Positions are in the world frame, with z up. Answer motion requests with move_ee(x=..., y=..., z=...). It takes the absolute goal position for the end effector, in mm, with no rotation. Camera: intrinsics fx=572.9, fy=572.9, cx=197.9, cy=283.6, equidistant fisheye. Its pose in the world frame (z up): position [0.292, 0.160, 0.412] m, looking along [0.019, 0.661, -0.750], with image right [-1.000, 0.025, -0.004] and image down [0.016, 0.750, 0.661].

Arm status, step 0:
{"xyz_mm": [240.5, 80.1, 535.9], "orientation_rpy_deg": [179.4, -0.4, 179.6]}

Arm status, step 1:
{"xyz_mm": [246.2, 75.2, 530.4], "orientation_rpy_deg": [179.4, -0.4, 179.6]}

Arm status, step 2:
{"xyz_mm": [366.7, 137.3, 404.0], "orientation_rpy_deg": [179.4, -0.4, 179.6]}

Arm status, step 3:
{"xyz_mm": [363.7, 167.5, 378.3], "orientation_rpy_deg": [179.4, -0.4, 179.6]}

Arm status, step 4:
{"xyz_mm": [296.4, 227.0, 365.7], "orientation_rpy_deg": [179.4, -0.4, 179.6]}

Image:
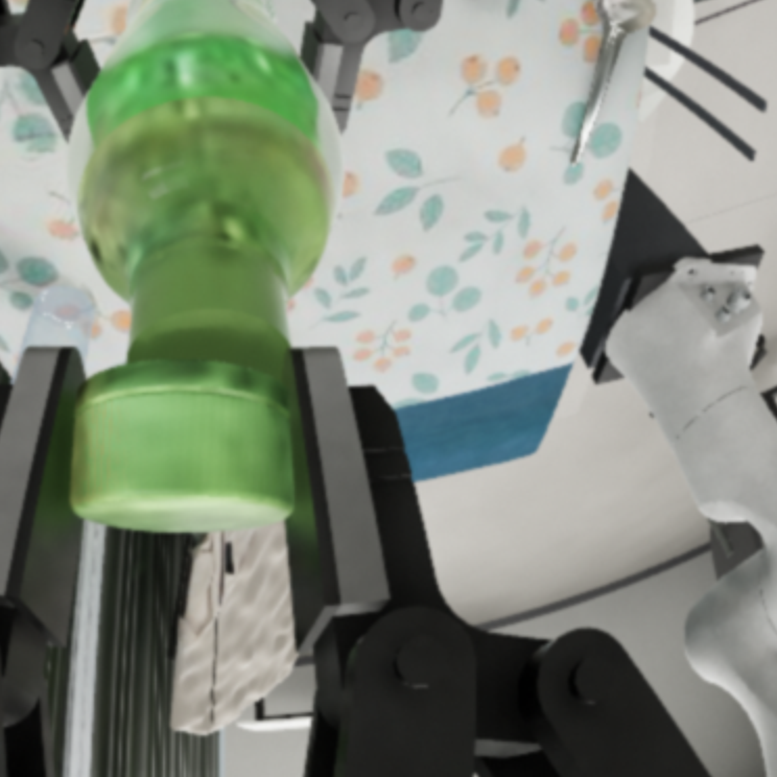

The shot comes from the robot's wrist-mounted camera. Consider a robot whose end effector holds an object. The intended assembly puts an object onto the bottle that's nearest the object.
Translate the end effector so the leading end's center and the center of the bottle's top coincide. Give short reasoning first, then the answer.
Now at [296.4, 227.0, 365.7]
Move by [-3.9, -0.1, -6.1]
x: 296.4 - 3.9 = 292.5
y: 227.0 - 0.1 = 226.9
z: 365.7 - 6.1 = 359.6
=> move_ee(x=292.5, y=226.9, z=359.6)
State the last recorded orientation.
[179.4, -0.4, 179.6]
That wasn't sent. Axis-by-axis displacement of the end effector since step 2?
[-70.3, 89.7, -38.3]
